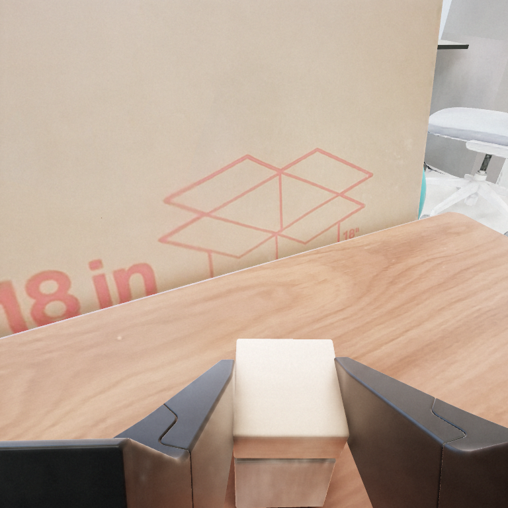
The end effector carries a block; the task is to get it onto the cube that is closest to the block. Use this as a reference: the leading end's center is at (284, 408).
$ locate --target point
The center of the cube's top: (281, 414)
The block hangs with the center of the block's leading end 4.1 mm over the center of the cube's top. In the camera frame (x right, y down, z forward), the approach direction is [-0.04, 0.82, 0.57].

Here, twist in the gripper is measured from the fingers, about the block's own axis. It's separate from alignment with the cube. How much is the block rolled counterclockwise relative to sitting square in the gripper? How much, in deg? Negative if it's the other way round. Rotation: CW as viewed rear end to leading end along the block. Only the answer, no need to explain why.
-2
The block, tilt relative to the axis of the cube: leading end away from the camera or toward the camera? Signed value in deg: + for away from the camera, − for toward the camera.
+8
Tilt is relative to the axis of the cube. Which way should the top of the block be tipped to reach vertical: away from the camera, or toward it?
away
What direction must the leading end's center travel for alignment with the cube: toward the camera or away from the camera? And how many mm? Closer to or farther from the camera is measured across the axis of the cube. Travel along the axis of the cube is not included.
0.4 mm away
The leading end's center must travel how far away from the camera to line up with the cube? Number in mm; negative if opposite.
+0.4
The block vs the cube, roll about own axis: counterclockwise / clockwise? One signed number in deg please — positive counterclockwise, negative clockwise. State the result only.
-1
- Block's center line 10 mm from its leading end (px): (286, 391)
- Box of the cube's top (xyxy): [233, 373, 337, 463]
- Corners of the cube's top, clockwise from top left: (236, 373), (320, 374), (337, 463), (233, 463)
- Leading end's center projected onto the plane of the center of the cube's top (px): (283, 415)
